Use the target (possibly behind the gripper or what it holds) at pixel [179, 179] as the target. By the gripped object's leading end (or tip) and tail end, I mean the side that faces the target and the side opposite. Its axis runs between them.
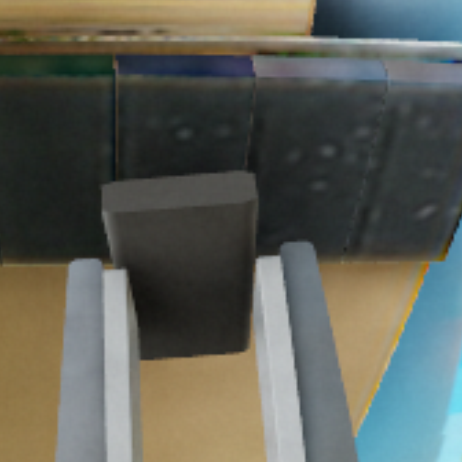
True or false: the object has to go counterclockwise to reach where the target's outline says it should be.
False.

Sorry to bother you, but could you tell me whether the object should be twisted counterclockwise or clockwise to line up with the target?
Clockwise

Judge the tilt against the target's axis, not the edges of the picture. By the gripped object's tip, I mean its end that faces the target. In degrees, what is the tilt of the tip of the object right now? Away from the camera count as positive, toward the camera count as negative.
-10°

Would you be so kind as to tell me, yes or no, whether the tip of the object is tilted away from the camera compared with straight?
No
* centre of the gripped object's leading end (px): x=184, y=264
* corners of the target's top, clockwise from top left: x=113, y=72, x=257, y=73, x=231, y=265, x=115, y=266
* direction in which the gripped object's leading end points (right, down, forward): [-0.02, -0.83, 0.56]
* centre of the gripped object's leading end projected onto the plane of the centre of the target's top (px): x=177, y=179
